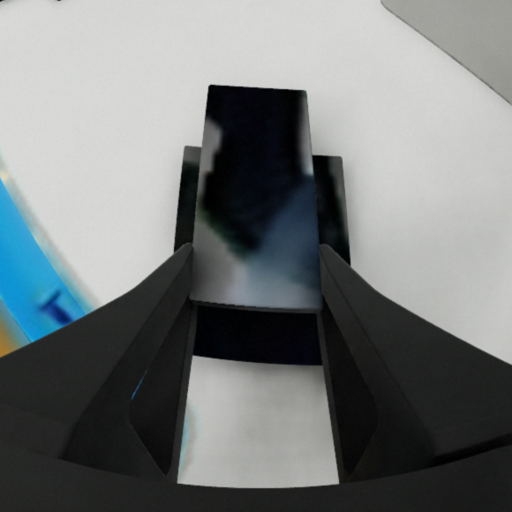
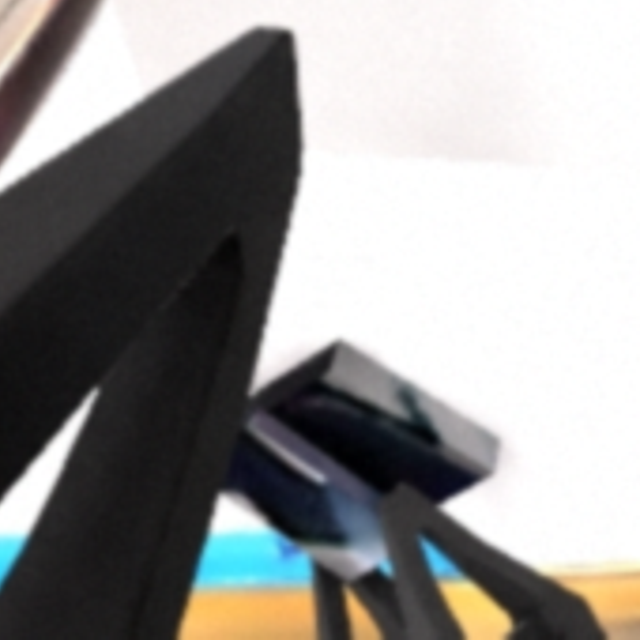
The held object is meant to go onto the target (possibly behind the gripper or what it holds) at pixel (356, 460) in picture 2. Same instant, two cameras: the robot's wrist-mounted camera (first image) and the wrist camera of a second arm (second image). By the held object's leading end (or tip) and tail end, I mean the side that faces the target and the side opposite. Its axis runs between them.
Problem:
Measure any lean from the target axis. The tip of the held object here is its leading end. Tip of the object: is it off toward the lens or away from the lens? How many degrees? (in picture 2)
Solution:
Away from the lens, 3°
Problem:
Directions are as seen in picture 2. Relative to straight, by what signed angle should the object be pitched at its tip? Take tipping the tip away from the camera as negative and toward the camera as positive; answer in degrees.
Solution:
+3°
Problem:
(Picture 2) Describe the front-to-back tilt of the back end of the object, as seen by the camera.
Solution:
Leaning toward the camera
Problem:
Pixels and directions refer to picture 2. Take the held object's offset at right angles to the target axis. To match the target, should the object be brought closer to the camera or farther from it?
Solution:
Farther
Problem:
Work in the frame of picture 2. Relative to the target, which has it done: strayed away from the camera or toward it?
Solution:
toward
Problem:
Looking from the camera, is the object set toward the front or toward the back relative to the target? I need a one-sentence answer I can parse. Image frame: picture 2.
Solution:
It is set toward the front.
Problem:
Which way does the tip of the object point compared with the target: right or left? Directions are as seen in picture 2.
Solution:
Right
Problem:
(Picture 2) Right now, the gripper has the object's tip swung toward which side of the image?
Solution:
Right
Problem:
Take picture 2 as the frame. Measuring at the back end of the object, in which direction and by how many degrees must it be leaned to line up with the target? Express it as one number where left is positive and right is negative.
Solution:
-5°
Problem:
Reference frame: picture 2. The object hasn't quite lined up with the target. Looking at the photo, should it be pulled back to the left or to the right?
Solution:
It should be pulled back to the right.
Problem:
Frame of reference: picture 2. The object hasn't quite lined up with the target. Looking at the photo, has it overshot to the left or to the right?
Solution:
It has overshot to the left.
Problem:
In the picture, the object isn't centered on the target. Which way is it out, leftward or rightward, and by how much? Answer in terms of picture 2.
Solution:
Leftward, 13.6 mm
